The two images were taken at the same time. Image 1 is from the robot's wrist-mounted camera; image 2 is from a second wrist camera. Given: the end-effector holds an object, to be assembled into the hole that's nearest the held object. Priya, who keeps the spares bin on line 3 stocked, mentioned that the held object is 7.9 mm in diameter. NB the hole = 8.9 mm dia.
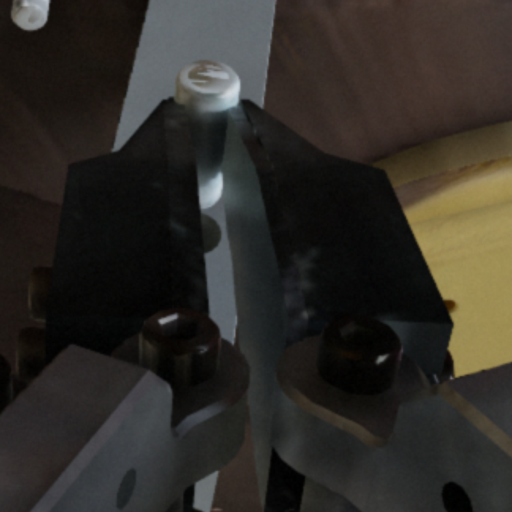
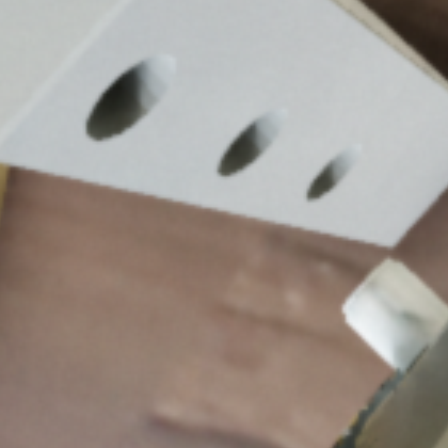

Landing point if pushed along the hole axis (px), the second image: (215, 130)
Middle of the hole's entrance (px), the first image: (193, 232)

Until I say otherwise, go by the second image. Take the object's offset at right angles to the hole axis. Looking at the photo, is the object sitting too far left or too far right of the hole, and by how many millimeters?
Too far left, 1.7 mm

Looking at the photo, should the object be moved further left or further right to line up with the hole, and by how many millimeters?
Further right, 1.7 mm
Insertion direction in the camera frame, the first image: [-0.02, 0.63, 0.77]
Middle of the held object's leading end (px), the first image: (196, 194)
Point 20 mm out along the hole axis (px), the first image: (203, 142)

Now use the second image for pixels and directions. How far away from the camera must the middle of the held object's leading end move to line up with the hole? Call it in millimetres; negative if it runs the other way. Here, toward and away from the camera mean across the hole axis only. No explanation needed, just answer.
9.7

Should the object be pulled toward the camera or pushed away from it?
pushed

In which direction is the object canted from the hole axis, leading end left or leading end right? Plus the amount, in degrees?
1.6° left
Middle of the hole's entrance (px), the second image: (252, 142)
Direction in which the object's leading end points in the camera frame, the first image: [-0.02, 0.70, 0.71]
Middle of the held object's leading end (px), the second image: (366, 284)
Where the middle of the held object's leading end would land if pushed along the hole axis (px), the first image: (186, 282)
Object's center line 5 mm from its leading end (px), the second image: (409, 325)
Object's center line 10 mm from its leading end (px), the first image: (202, 136)

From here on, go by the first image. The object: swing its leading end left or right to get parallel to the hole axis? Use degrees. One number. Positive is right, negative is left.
-0.6
